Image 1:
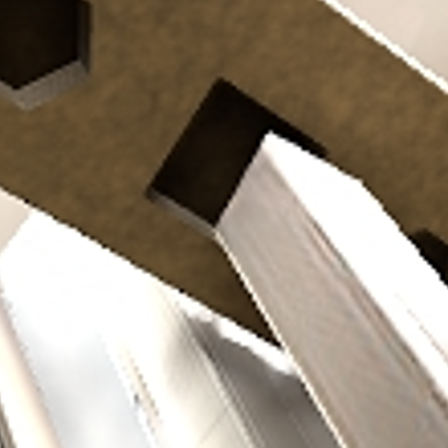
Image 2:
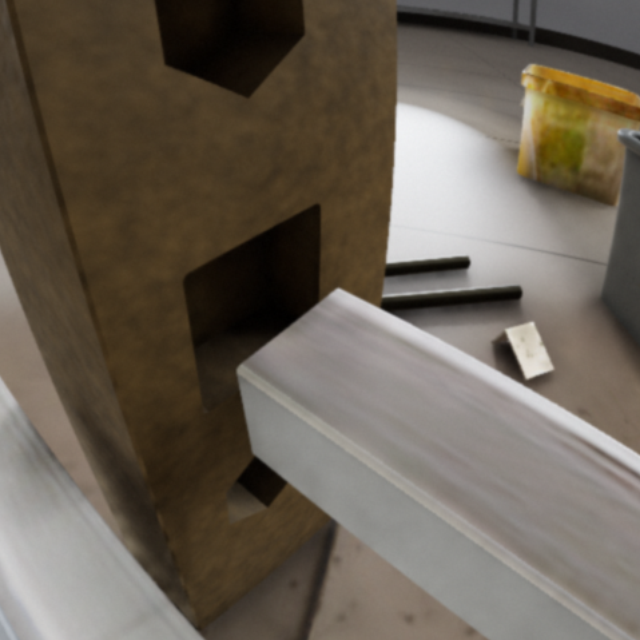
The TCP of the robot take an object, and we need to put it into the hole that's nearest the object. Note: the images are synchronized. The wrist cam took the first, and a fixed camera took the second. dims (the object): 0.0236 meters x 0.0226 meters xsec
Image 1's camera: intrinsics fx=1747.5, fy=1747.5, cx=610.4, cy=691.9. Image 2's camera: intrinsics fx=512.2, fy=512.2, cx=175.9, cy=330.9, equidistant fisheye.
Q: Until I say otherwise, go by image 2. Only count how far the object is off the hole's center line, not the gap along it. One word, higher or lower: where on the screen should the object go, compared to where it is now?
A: higher
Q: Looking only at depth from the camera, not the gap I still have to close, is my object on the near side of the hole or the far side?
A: It's on the far side.
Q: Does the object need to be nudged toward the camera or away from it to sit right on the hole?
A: Toward it
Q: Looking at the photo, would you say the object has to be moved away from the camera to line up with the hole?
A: No
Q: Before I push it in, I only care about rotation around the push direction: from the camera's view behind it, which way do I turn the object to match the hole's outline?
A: Clockwise
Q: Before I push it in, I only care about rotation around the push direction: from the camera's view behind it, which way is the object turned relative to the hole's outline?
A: Counterclockwise
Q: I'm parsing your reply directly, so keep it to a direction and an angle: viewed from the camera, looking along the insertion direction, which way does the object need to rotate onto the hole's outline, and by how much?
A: clockwise 5°
